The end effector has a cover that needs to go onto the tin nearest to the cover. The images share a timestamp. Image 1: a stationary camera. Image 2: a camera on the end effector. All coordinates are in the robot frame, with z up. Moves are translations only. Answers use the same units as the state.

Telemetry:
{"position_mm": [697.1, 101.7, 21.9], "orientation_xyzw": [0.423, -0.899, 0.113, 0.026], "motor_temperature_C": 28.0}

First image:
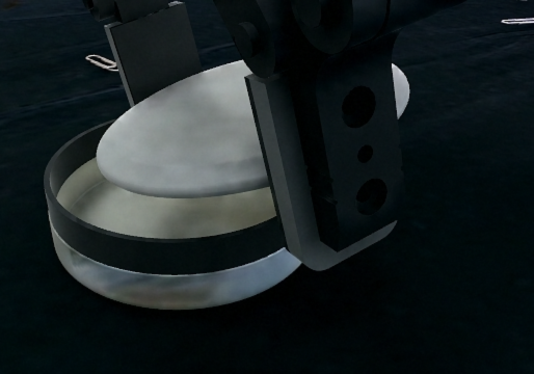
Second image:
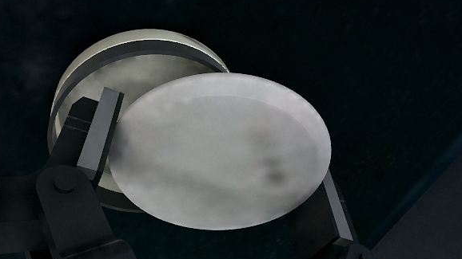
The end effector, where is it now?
[697.1, 101.7, 21.9]
